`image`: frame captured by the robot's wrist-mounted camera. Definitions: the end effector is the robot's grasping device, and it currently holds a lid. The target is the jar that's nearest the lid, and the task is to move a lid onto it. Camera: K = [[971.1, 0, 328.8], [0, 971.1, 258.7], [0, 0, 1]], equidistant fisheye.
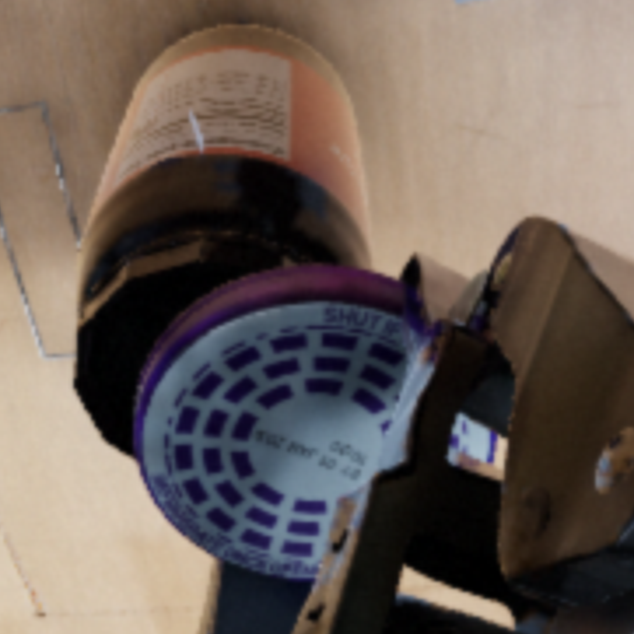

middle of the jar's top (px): (215, 385)
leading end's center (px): (315, 423)
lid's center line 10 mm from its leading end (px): (316, 456)
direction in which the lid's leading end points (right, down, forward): [-0.04, -0.44, 0.90]
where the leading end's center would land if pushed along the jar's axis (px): (313, 362)

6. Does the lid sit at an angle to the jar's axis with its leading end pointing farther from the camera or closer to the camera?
farther

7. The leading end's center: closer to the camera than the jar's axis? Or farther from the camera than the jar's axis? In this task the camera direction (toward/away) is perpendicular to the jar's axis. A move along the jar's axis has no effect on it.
closer

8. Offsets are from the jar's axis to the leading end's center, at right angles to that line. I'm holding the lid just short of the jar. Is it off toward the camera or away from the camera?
It's off toward the camera.
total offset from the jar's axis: 21.0 mm
